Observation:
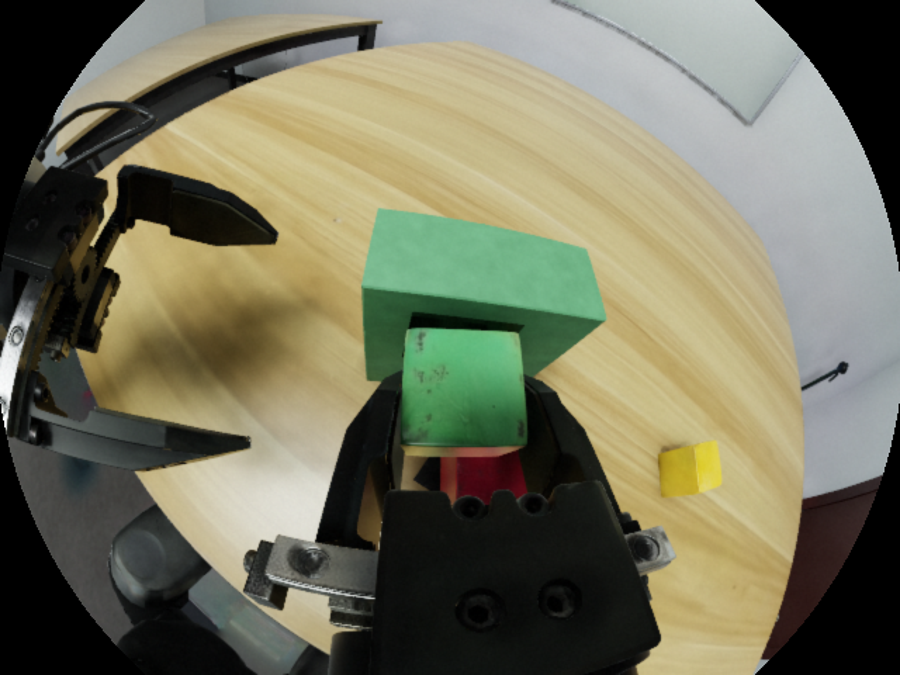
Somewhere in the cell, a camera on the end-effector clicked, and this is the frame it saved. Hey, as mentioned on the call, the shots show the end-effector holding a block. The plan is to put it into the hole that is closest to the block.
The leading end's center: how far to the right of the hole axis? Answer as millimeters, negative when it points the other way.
0.0

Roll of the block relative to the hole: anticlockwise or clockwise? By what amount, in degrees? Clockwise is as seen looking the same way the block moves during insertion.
8 deg anticlockwise

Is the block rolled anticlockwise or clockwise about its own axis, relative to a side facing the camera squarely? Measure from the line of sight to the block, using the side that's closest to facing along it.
clockwise

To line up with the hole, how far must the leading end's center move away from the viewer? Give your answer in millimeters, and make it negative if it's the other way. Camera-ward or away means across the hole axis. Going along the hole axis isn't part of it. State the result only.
8.3
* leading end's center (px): [457, 351]
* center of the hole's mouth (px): [457, 343]
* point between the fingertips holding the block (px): [457, 384]
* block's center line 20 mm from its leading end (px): [458, 401]
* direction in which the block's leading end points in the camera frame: [0.00, -0.90, 0.44]
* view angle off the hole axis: 65 deg
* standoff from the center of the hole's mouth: 7.7 mm
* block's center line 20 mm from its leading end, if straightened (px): [458, 401]
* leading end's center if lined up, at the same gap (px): [457, 359]
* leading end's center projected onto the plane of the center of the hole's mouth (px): [457, 334]
